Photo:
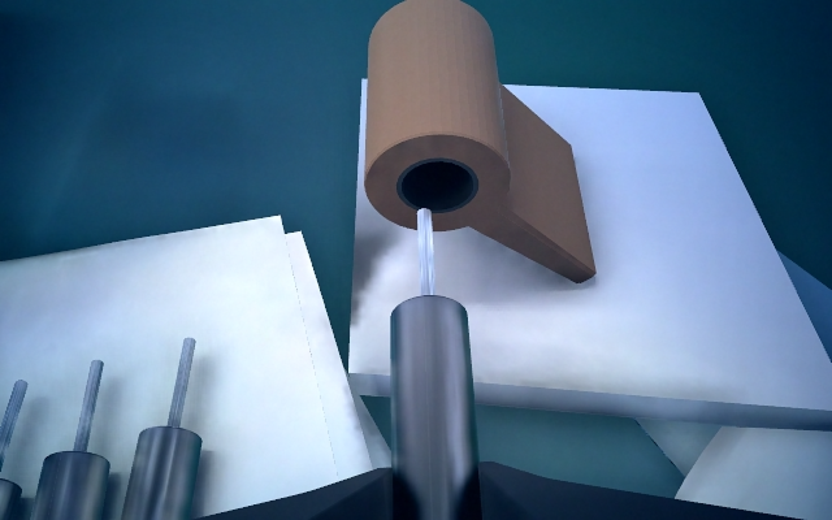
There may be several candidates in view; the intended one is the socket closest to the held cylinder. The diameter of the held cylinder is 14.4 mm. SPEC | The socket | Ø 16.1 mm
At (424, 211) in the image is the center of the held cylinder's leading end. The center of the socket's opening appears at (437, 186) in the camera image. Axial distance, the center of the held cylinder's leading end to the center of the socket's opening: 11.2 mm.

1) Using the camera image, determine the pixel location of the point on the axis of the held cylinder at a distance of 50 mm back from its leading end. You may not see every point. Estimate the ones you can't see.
(434, 431)

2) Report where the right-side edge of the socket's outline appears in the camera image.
(473, 185)

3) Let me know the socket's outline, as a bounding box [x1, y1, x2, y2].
[401, 161, 473, 210]

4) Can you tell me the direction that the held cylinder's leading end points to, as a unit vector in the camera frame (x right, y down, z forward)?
[-0.03, -0.78, 0.62]

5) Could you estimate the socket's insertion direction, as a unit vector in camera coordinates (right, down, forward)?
[-0.02, -0.80, 0.59]

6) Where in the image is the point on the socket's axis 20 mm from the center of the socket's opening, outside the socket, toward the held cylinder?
(440, 258)

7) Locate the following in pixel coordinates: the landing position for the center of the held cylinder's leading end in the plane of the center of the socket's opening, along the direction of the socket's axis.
(422, 172)

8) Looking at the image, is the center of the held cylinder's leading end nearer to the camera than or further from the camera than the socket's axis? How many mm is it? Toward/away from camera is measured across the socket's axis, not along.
Nearer, 4.8 mm

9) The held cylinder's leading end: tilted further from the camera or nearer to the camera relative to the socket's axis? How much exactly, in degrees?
Further, 2 degrees

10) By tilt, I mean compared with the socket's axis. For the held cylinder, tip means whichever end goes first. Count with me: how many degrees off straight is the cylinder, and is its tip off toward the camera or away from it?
2 degrees, away from the camera.

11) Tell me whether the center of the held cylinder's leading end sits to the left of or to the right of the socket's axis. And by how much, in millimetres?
Left, 3.1 mm

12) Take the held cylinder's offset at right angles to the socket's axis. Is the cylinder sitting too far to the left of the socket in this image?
Yes
